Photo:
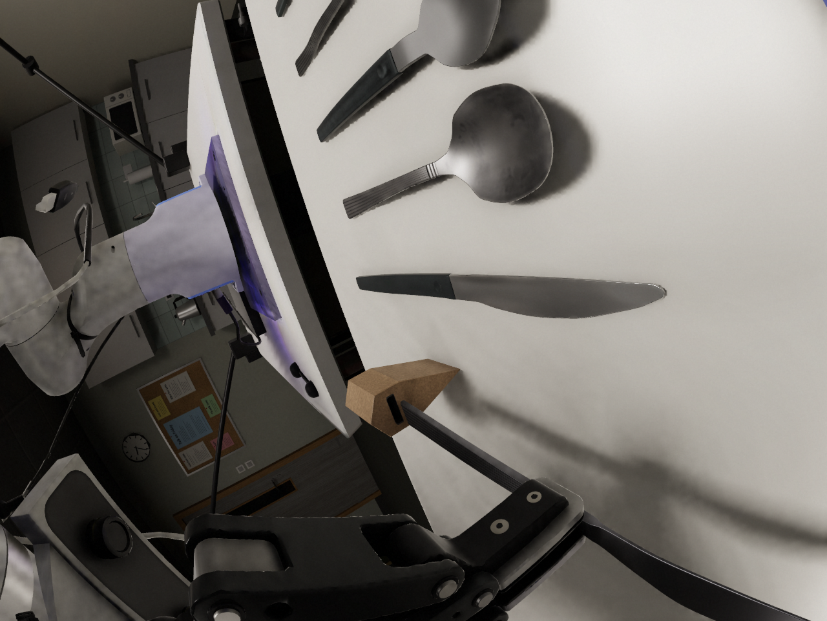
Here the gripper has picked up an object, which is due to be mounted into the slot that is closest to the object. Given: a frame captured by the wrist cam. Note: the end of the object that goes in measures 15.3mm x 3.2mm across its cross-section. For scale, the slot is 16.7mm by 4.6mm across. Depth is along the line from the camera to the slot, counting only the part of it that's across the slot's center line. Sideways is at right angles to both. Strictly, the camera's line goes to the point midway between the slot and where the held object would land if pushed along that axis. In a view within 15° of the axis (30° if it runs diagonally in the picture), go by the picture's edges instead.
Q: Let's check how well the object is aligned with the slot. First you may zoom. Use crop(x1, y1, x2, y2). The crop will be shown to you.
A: crop(360, 350, 480, 470)
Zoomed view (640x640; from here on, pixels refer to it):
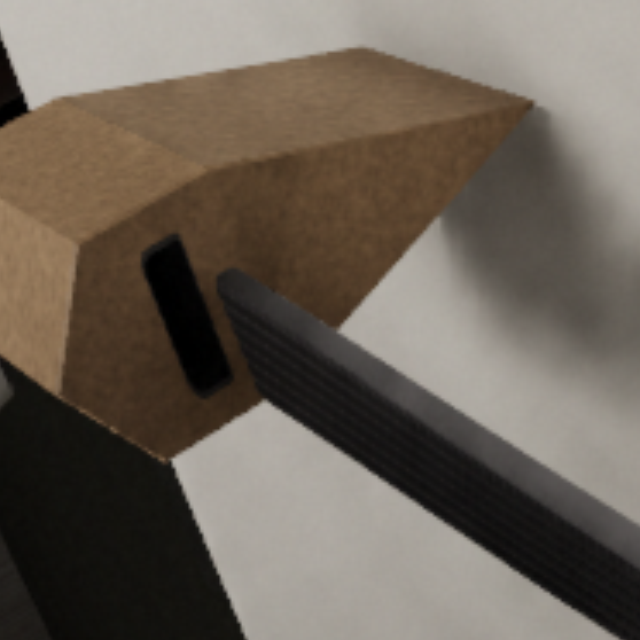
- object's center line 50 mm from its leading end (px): (553, 537)
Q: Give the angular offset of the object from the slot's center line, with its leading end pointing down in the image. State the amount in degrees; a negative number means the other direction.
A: -3
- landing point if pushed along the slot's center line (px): (221, 318)
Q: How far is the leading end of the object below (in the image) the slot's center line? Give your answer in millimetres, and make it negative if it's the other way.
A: -1.8
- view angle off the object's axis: 37°
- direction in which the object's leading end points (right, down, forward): [-0.51, -0.13, 0.85]
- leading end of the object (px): (241, 330)
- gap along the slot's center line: 3.9 mm
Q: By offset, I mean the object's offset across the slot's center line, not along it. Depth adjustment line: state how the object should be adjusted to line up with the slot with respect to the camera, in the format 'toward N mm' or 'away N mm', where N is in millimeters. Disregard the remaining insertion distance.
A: toward 3.7 mm
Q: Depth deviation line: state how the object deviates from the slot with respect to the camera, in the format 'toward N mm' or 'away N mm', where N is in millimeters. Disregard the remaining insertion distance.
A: away 3.7 mm
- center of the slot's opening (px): (187, 319)
